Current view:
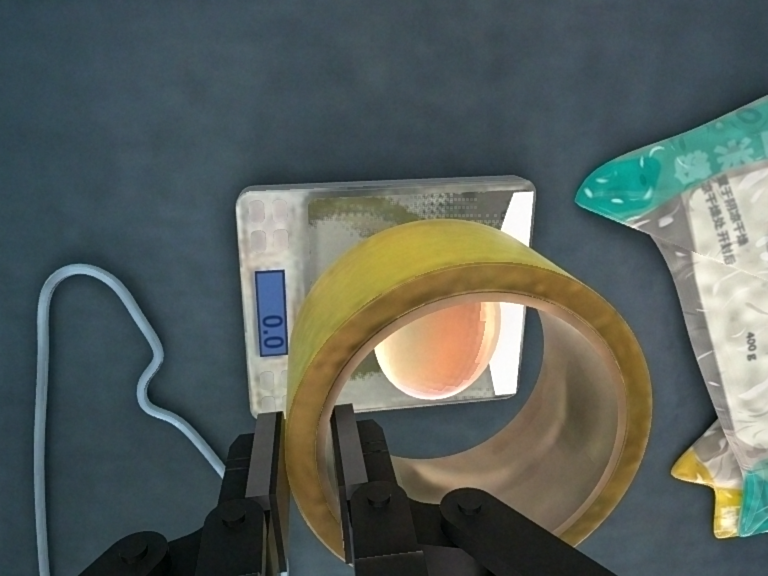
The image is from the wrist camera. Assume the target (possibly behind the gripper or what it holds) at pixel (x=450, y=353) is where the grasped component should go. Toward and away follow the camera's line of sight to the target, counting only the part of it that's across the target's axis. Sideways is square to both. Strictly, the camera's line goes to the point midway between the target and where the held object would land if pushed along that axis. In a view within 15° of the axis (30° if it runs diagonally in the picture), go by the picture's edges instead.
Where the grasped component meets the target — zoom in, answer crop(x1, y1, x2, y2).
crop(160, 116, 620, 576)
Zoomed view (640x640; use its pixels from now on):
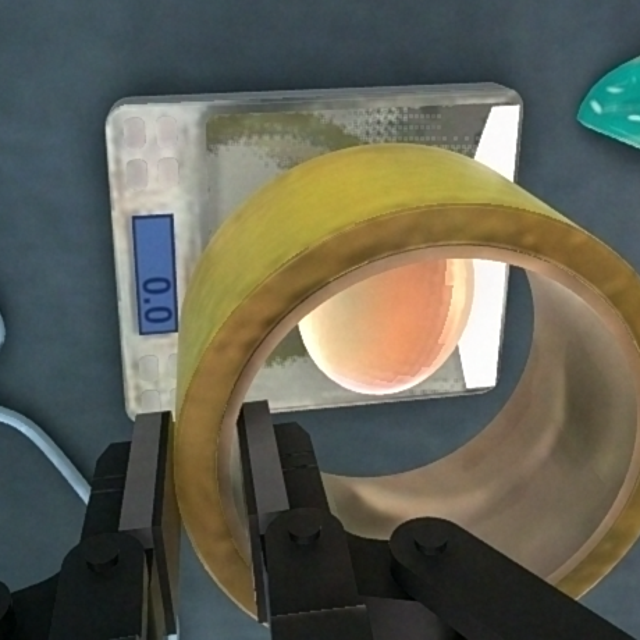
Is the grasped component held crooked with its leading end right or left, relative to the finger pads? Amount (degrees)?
0°
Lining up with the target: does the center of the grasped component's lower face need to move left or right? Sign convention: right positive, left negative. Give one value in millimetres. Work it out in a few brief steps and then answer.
Leading end at (381, 340), target at (404, 330)
Gap along the axis ≈ 3.7 mm
Pushed straight on, it lands at (378, 334)
Its miss has a component of 24.9 px left
Scale that way ≈ 3.87 px/mm
Offset = 24.9 / 3.87 = 6.4 mm
=> 6.4
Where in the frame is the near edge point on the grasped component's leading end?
(284, 171)
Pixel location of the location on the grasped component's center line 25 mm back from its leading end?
(405, 387)
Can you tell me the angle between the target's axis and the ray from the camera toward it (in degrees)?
29
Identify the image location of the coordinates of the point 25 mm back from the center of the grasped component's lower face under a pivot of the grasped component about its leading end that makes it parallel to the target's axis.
(406, 387)
